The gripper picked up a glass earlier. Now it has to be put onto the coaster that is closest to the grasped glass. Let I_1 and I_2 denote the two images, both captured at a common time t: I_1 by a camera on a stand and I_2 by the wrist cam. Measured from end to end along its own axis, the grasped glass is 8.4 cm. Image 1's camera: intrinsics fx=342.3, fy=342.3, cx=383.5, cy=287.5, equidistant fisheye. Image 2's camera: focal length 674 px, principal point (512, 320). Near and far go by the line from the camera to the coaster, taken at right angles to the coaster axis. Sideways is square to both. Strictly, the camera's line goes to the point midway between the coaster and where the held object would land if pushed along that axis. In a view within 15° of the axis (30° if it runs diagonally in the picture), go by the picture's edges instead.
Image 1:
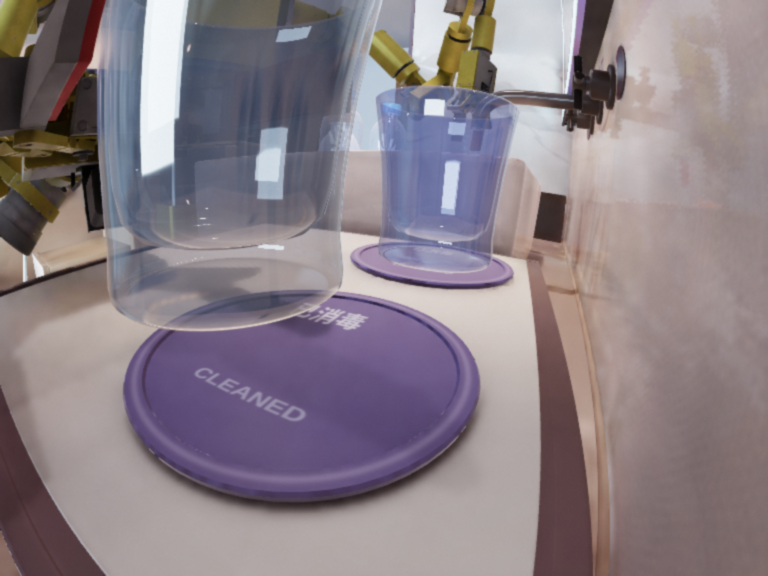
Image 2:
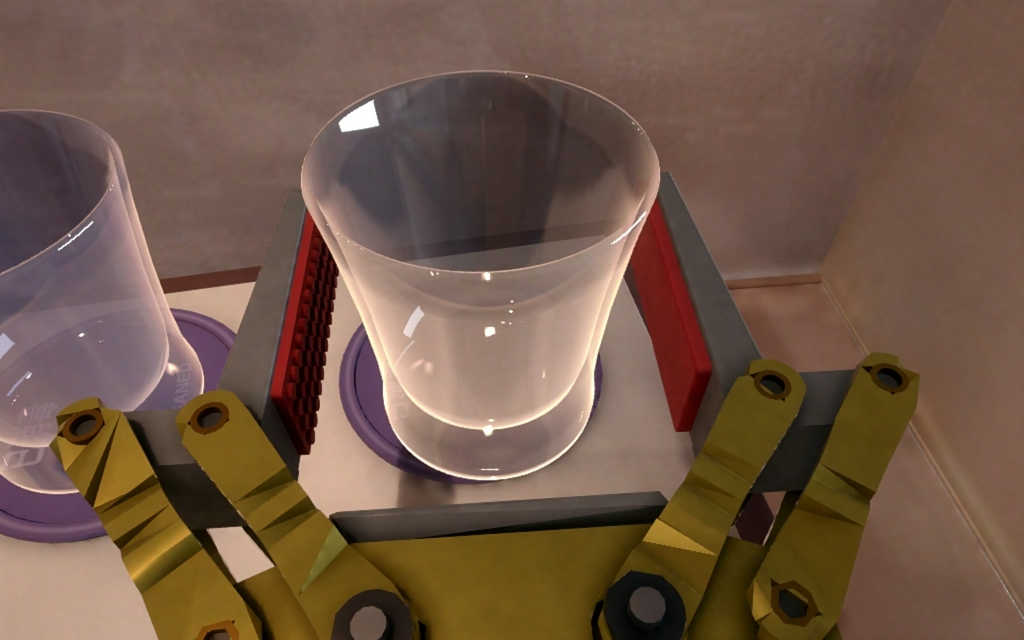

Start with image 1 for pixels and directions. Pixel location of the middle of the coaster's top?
(299, 350)
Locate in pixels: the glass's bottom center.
(226, 283)
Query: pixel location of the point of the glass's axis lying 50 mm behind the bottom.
(228, 89)
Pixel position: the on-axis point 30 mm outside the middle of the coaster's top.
(296, 230)
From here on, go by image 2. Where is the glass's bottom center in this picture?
(489, 390)
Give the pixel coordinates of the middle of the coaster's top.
(471, 365)
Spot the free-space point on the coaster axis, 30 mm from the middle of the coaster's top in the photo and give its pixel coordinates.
(468, 304)
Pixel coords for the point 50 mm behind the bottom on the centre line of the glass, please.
(485, 270)
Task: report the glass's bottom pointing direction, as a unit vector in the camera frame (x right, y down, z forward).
[-0.01, 0.67, 0.74]
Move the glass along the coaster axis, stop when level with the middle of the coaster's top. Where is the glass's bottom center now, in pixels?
(489, 417)
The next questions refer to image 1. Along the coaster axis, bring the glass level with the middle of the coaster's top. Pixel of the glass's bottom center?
(231, 332)
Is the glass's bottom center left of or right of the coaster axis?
Left
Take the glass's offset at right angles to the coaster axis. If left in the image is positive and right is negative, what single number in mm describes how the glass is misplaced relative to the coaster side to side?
+17.8 mm
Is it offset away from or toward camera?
Away
